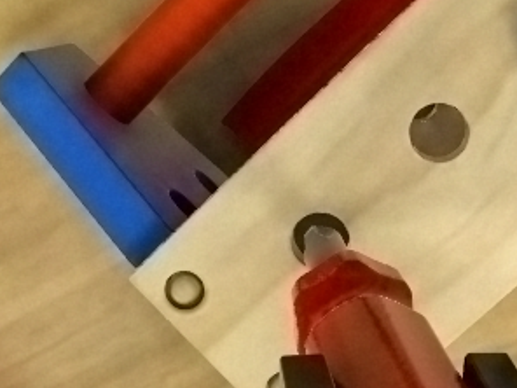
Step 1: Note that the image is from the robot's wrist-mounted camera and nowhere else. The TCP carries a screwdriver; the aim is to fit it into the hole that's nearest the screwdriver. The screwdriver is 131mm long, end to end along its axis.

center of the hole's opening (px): (320, 241)
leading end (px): (316, 232)
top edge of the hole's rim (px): (321, 212)
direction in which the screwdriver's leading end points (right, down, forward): [-0.02, -0.37, 0.93]
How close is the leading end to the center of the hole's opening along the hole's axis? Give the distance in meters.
Can't tell exactly when looking along the axis: about 0.000 to 0.009 m. A look from the side would settle it.
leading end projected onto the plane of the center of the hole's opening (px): (316, 230)
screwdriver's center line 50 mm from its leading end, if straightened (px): (305, 286)
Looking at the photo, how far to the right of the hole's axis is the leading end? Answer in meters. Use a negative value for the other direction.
-0.001
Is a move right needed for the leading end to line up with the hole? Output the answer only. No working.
yes
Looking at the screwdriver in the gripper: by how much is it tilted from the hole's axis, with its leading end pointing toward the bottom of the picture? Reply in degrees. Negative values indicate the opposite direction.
-4.1
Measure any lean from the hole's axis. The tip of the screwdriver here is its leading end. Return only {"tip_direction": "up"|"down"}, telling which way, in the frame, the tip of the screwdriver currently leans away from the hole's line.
{"tip_direction": "up"}
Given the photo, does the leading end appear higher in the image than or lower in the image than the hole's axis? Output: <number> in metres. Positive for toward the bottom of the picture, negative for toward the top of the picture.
-0.003
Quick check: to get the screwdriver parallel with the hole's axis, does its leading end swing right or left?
right
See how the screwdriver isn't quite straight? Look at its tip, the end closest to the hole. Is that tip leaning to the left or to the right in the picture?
Left
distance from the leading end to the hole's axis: 0.003 m
